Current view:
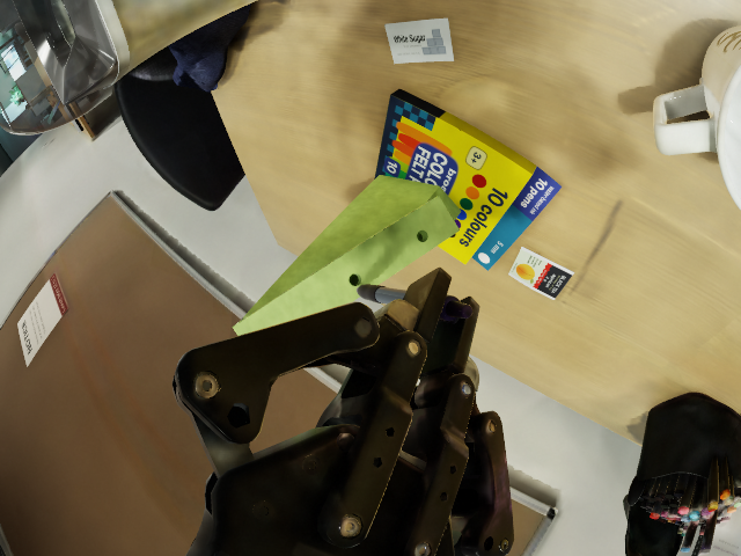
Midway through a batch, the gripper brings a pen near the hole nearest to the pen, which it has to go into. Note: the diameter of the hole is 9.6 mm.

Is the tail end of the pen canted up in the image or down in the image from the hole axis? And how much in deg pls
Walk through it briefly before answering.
Leading end at (358, 290)
50 mm back along its center line: (381, 294)
If it were straight, that would be at (372, 293)
The difference has a component of 1.4 px down in the image
At about 1.63 px/mm, that's 1.4 / 1.63 = 0.9 mm
Its tail end leans asin(0.9 / 50) = 1° that way, so its leading end points up in the image
=> down, 1°
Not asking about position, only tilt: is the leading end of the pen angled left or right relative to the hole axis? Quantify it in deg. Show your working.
Leading end at (358, 290)
50 mm back along its center line: (381, 294)
If it were straight, that would be at (372, 293)
The difference has a component of 8.6 px right
At about 1.59 px/mm, that's 8.6 / 1.59 = 5.4 mm
Its tail end leans asin(5.4 / 50) = 6° that way, so its leading end points left
=> left, 6°
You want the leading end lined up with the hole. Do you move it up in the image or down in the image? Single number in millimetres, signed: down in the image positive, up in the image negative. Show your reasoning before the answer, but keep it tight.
Leading end at (358, 290), hole at (355, 279)
Gap along the axis ≈ 2.4 mm
Pushed straight in, it lands at (358, 290)
Its miss has a component of 10.2 px down in the image
Scale that way ≈ 1.31 px/mm
Offset = 10.2 / 1.31 = 7.8 mm
=> -7.8
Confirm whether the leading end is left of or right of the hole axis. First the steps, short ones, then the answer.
Leading end at (358, 290), hole at (355, 279)
Gap along the axis ≈ 2.4 mm
Pushed straight in, it lands at (358, 290)
Its miss has a component of 2.9 px right
Scale that way ≈ 1.29 px/mm
Offset = 2.9 / 1.29 = 2.2 mm
=> right
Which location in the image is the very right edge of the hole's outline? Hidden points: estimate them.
(361, 279)
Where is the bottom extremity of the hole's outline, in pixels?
(355, 286)
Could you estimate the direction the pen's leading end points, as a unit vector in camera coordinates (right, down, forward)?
[-0.31, -0.02, 0.95]
